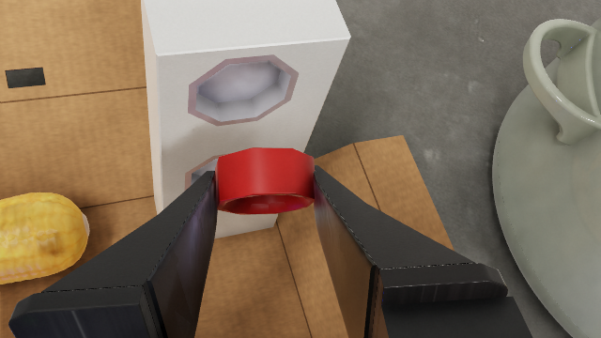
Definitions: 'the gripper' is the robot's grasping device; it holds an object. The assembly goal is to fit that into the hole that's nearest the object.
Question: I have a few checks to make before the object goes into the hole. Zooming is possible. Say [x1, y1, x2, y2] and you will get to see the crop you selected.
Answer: [150, 20, 350, 220]
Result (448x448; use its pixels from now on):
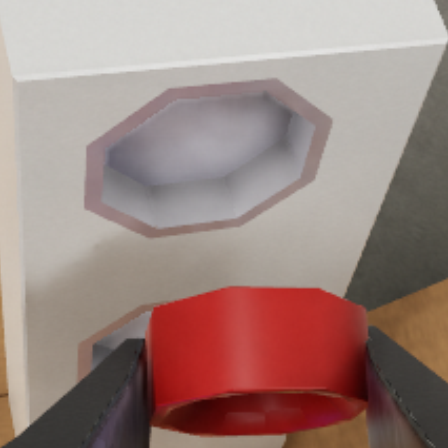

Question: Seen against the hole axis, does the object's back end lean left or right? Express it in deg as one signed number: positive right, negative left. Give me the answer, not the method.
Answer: -13

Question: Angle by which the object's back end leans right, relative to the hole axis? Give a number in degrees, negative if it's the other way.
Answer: -13

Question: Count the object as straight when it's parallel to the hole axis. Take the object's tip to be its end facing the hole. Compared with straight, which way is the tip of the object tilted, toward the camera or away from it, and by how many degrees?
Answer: Toward the camera, 10°

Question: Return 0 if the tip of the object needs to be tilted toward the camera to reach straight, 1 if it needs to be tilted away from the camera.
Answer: 1

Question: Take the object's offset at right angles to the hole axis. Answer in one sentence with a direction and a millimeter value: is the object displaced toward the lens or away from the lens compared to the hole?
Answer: It is displaced 2.7 mm away from the lens.

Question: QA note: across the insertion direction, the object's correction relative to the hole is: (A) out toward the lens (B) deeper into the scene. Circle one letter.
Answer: A
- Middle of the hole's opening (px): (208, 164)
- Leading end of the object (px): (254, 319)
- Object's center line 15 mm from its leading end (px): (259, 415)
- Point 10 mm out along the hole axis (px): (223, 215)
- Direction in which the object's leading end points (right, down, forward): [-0.07, -0.96, 0.27]
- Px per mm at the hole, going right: 6.2
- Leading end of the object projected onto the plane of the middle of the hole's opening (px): (210, 173)
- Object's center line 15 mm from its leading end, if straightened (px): (280, 406)
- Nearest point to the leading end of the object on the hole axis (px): (252, 311)
